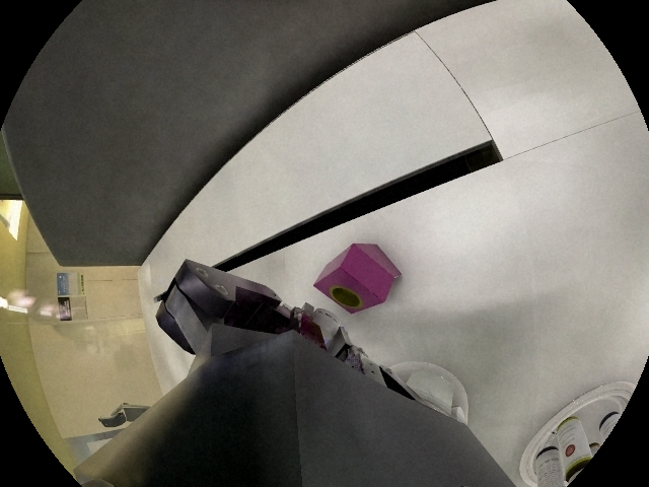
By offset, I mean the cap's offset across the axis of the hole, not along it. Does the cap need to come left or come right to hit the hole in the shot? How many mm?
Right, 5 mm
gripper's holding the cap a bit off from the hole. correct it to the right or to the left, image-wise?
to the right
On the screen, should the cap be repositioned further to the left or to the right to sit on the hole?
It should be repositioned further to the right.
